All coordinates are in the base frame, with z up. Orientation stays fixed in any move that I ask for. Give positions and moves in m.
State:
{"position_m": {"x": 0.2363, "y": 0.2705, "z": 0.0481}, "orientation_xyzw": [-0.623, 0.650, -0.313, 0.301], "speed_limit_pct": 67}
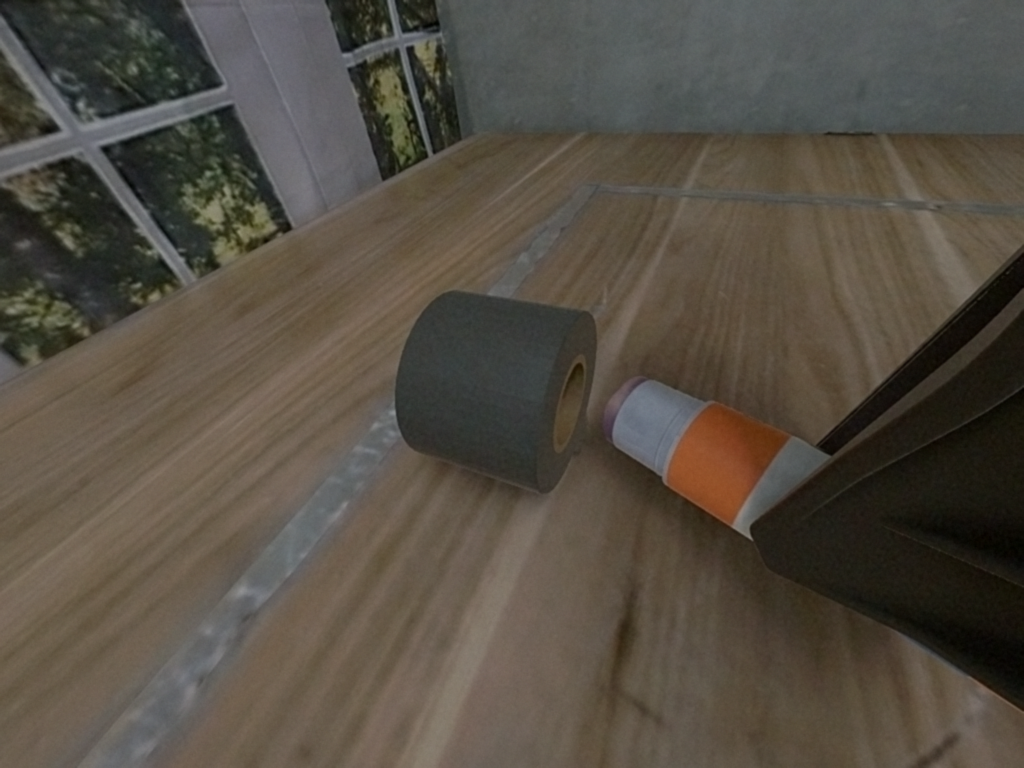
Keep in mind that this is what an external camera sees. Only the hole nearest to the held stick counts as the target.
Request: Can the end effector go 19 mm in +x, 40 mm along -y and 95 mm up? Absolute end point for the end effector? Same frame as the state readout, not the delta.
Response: {"x": 0.2553, "y": 0.2305, "z": 0.1431}
